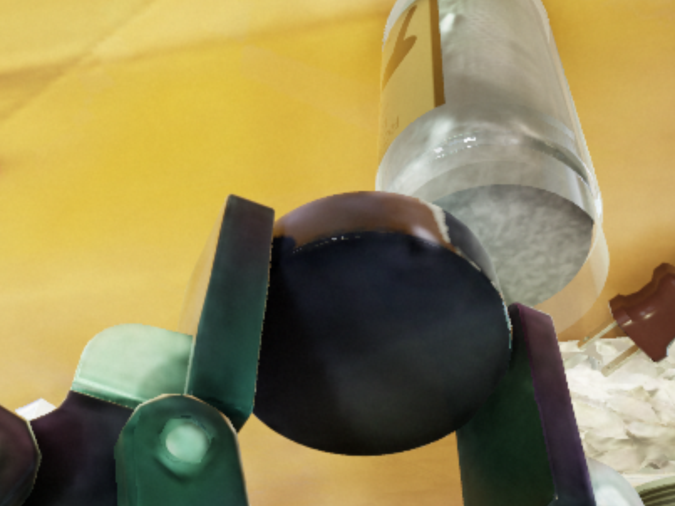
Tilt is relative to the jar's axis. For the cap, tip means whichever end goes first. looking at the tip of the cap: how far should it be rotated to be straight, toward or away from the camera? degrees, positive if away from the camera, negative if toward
-9°

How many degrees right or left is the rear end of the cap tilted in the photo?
5° right.

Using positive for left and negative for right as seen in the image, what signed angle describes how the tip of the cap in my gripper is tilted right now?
5°

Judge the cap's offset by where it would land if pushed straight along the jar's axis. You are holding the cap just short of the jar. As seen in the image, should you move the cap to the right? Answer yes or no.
Yes

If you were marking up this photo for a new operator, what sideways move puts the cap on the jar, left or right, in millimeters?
Right, 21.7 mm
